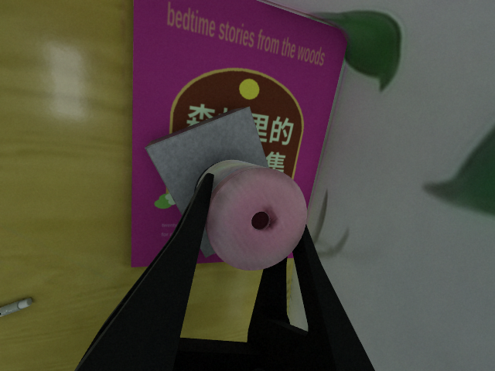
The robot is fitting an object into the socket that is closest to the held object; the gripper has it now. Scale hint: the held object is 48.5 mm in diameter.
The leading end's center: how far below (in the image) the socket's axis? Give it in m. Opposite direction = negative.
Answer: -0.0032
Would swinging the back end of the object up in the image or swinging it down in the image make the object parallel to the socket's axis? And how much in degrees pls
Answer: 7° down
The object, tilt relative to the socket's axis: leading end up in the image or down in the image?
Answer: Down
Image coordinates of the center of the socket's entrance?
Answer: (227, 193)
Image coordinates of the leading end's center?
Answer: (231, 195)
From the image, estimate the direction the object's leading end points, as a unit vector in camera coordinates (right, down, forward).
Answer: [-0.30, -0.16, 0.94]
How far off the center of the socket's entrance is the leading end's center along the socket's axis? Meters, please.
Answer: 0.0139 m
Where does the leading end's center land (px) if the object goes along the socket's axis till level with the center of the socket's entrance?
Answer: (226, 189)
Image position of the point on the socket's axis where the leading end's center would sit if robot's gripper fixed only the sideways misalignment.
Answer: (232, 199)
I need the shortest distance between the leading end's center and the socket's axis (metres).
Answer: 0.0032
